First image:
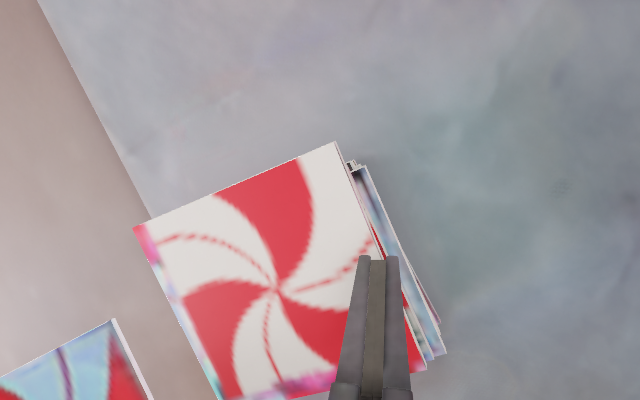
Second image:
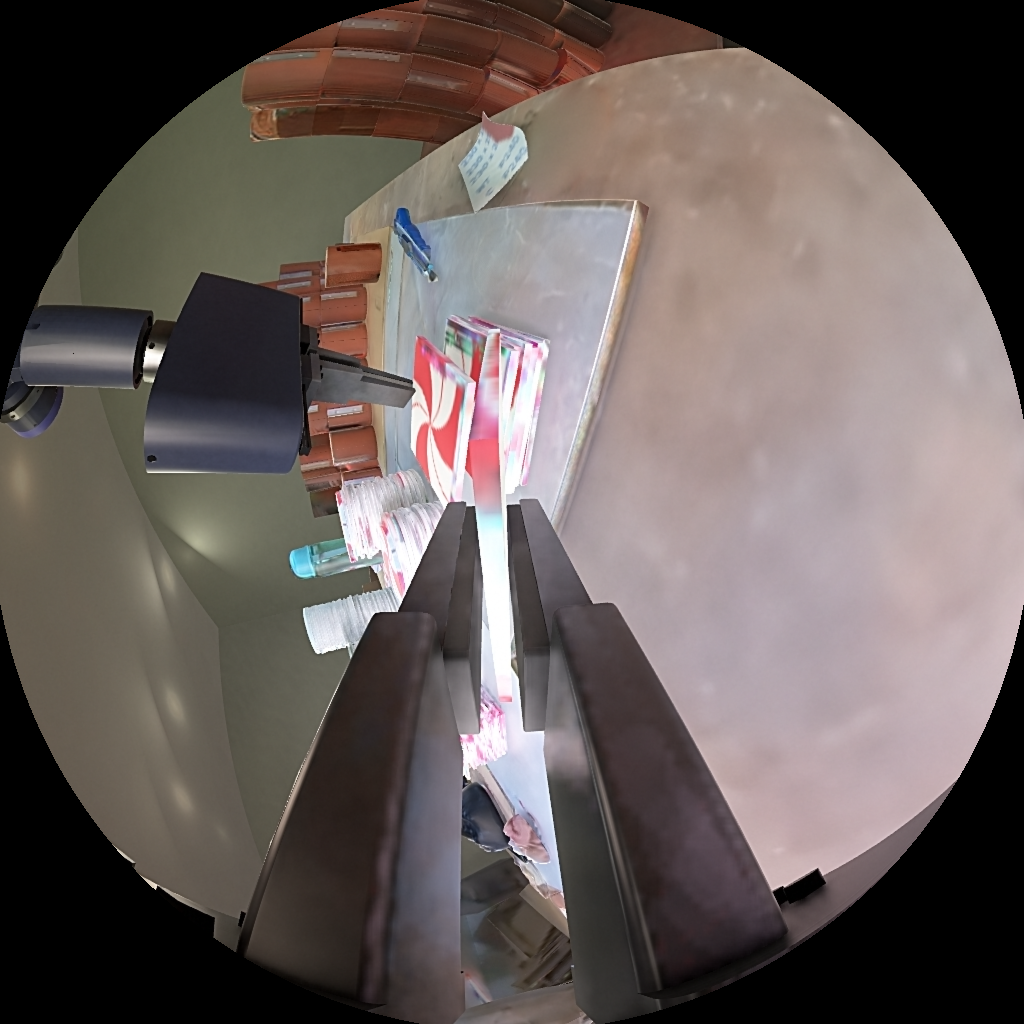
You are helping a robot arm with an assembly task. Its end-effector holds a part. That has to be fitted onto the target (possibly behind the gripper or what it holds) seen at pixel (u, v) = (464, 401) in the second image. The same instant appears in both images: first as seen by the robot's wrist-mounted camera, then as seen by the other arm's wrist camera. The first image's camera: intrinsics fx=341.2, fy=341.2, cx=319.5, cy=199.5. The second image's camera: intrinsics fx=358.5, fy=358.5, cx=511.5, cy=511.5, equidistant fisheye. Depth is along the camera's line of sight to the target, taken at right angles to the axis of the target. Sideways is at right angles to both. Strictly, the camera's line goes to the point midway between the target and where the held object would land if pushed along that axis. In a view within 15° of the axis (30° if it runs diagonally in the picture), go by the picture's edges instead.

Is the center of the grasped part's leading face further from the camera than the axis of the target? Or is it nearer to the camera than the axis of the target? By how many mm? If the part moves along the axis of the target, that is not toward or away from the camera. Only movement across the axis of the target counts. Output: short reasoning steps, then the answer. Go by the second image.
The second image: leading end at (437, 422), target at (464, 401)
The first image: leading end at (275, 290), target at (298, 300)
Let g be the gap along the axis, d the offset away from the second image's camera, and s the offset downward in the second image
s ≈ 13.1 mm
In the second image it looks 20.0 mm out along the axis: 0.92 g + 0.4 d - 0.01 s = 20.0
In the first image it looks 1.0 mm out along the axis: 0.54 g - 0.82 d - 0.19 s = 1.0
Solving: g = 18.4 mm, d = 7.9 mm
=> Further, 7.9 mm
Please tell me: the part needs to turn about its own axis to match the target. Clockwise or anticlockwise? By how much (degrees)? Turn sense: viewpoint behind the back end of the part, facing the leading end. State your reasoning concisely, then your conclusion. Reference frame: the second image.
Across its leading end, its midline runs from (434, 479) to (444, 354)
Matched to the target, that would run from (435, 481) to (443, 353)
So it's rolled about 2° clockwise
=> Anticlockwise, 2°
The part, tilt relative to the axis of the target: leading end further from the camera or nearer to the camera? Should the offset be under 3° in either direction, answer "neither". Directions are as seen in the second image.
neither
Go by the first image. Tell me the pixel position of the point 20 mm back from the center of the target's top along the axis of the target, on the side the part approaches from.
(286, 323)
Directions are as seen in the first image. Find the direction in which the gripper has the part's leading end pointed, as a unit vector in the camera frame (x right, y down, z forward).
[0.20, -0.22, 0.96]
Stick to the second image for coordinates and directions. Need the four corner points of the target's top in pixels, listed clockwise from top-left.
(446, 317), (512, 350), (488, 500), (436, 433)
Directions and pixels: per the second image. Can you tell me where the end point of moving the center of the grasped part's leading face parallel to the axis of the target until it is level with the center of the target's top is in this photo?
(462, 419)
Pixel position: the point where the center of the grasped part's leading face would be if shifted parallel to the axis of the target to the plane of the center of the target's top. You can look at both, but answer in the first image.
(287, 273)
